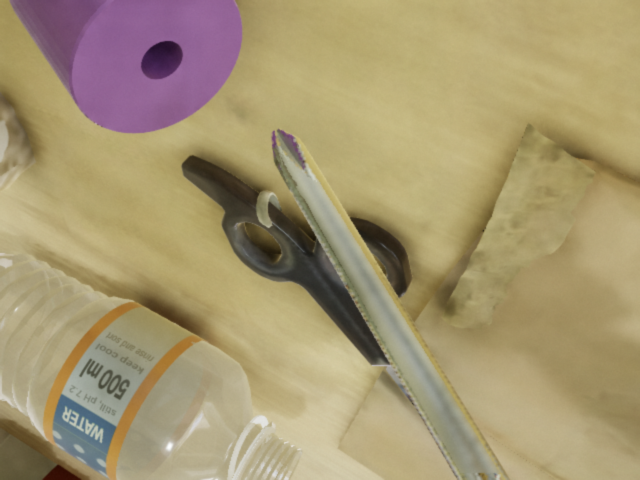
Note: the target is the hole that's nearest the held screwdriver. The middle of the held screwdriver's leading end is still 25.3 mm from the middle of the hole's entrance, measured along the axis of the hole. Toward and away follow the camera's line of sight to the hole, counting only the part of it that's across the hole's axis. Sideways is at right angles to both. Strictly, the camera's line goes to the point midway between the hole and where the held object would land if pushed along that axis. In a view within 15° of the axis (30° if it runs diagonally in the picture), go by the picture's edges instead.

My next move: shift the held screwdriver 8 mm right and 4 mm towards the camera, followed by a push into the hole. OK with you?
No. That move goes the wrong way. Swing the held screwdriver's back end 8° right, pivoting on its leading end. Shift the held screwdriver 8 mm left and 4 mm towards the camera. Then push it straight in.
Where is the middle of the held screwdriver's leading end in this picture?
(276, 133)
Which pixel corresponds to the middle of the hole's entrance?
(162, 60)
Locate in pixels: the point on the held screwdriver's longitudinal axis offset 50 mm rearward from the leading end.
(427, 385)
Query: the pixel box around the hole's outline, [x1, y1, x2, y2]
[141, 40, 182, 79]
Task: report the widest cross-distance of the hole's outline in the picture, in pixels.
46 px
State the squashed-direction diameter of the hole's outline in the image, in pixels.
33 px
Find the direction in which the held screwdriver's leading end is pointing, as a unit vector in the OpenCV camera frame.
[-0.45, -0.77, 0.45]
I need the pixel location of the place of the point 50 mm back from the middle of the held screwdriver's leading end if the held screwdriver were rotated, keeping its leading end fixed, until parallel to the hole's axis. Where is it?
(467, 359)
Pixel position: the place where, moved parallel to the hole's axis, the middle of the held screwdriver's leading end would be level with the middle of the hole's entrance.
(204, 47)
